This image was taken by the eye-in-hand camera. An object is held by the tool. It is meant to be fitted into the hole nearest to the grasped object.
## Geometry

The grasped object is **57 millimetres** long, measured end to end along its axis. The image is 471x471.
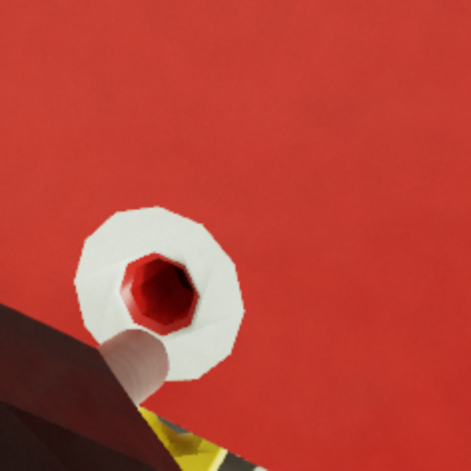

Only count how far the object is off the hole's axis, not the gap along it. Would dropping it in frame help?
Yes

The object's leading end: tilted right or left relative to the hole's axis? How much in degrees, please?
6° left

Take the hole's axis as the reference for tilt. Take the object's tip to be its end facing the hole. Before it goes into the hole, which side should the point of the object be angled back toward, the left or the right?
It should be angled back toward the right.

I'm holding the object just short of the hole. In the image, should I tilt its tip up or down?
Up

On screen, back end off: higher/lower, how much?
Higher, 6°
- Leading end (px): (154, 348)
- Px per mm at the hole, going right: 8.4
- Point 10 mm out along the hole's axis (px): (116, 322)
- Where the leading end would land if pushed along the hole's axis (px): (252, 276)
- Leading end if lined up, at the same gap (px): (49, 367)
